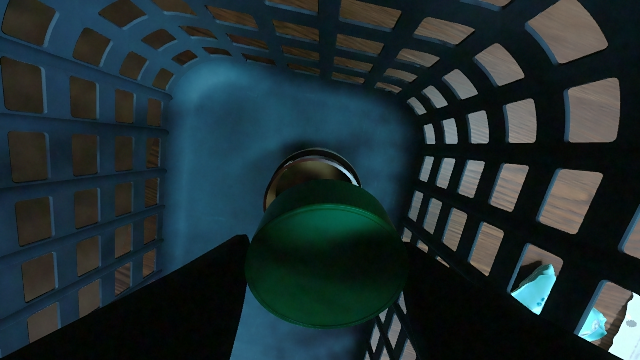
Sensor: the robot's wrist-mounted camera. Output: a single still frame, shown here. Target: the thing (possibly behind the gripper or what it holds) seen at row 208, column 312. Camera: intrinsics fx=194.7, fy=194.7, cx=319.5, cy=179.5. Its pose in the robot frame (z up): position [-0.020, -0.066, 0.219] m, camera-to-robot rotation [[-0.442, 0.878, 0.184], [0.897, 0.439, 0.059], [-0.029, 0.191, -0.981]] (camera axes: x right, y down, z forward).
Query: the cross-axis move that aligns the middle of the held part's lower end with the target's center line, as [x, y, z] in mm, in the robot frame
[-7.1, -11.7, 0.0]
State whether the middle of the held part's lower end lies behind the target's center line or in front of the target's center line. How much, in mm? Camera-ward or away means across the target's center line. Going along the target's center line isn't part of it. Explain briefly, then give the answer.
Leading end at [325, 239], target at [312, 208]
Gap along the axis ≈ 16.0 mm
Pushed straight on, it lands at [325, 226]
Its miss has a component of 17.3 px away from the viewer
Scale that way ≈ 1.59 px/mm
Offset = 17.3 / 1.59 = 10.9 mm
Answer: behind, 10.9 mm
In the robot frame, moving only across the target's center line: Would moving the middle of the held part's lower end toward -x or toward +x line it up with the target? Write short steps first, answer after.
Move to the right ≈ -8.3 mm, along [-0.37, 0.93, 0.00]
Move away from the viewer ≈ -10.9 mm, along [0.93, 0.37, 0.00]
x: -8.3 × -0.37 + -10.9 × 0.93 = -7.1 mm
Answer: -x
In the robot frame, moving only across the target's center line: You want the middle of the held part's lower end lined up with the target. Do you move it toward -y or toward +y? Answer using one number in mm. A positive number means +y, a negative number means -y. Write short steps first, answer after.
Move to the right ≈ -8.3 mm, along [-0.37, 0.93, 0.00]
Move away from the viewer ≈ -10.9 mm, along [0.93, 0.37, 0.00]
y: -8.3 × 0.93 + -10.9 × 0.37 = -11.8 mm
Answer: -11.8
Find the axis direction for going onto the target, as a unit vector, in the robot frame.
[0.00, 0.00, -1.00]
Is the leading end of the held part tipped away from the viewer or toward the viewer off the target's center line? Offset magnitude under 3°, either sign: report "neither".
toward
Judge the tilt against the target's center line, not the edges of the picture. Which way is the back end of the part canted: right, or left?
It's canted right.
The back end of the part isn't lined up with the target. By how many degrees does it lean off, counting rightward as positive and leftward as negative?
+3°
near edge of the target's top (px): [316, 157]
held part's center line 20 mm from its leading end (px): [326, 270]
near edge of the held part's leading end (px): [332, 179]
